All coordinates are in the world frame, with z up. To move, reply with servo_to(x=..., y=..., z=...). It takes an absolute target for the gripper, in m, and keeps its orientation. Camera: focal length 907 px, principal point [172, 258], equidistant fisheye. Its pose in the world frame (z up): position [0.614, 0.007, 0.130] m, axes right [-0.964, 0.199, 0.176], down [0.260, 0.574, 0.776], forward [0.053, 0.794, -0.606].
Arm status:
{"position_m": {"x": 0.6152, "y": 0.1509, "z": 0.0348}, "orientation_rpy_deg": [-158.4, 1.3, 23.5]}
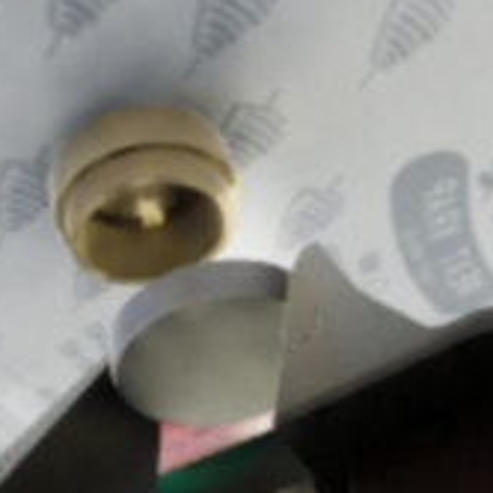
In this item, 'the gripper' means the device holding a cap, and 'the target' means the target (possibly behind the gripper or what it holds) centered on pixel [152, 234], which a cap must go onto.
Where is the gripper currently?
{"x": 0.6152, "y": 0.1509, "z": 0.0348}
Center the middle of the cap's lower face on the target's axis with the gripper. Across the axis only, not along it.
servo_to(x=0.6229, y=0.1517, z=0.0348)
